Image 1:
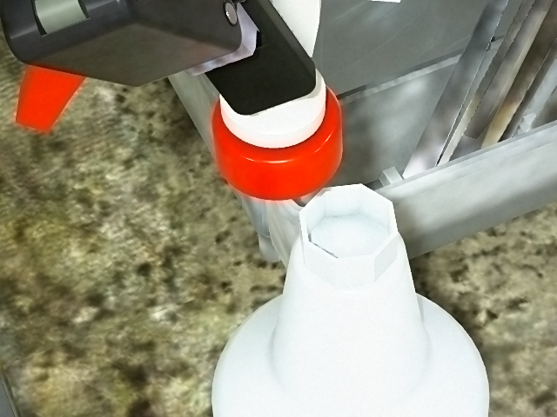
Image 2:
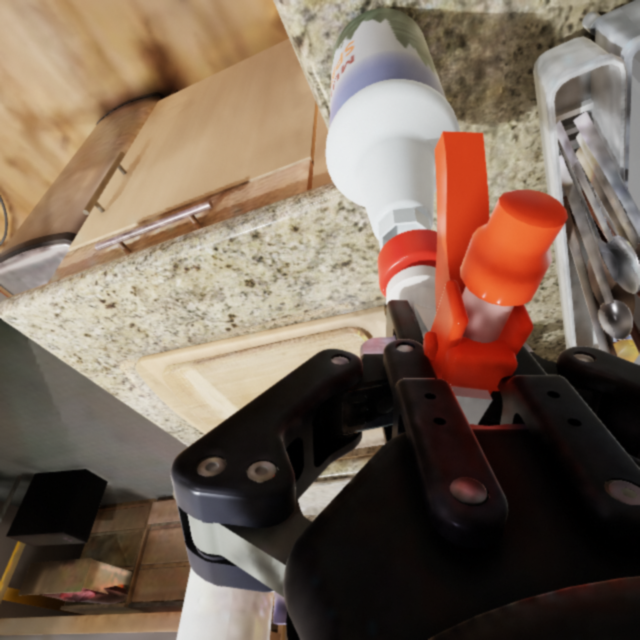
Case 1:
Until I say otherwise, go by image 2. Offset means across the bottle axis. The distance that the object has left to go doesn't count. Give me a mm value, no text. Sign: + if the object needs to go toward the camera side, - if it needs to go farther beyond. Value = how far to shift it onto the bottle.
-17.5
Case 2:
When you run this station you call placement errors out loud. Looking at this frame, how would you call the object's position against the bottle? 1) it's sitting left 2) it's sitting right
2
